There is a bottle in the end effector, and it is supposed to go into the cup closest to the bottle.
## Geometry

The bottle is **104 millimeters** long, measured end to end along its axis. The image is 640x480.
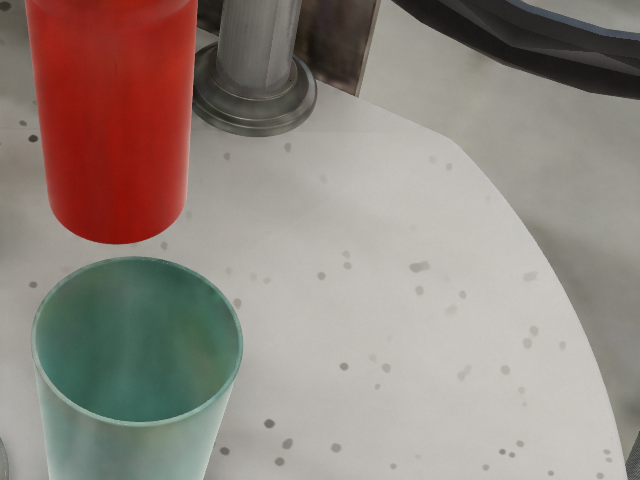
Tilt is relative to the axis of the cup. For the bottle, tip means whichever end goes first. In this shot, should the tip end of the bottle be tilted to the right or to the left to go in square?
It should be tilted to the left.

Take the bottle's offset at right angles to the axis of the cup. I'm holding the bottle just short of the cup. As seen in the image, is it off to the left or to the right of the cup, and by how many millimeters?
To the left, 7.0 mm

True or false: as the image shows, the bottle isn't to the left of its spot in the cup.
False

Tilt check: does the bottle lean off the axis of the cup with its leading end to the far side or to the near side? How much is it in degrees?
near side, 2.2°

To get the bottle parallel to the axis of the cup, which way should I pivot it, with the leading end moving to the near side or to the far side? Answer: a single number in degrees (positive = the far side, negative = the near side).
2.2

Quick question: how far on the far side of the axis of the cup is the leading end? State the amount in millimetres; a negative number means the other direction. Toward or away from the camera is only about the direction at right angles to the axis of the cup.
23.5
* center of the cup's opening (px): (138, 336)
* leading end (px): (118, 197)
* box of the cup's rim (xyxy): [36, 260, 238, 421]
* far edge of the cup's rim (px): (143, 259)
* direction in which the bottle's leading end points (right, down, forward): [-0.08, 0.68, 0.73]
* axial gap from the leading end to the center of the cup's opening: 20.6 mm
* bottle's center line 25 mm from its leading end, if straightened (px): (122, 119)
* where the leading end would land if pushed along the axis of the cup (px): (114, 255)
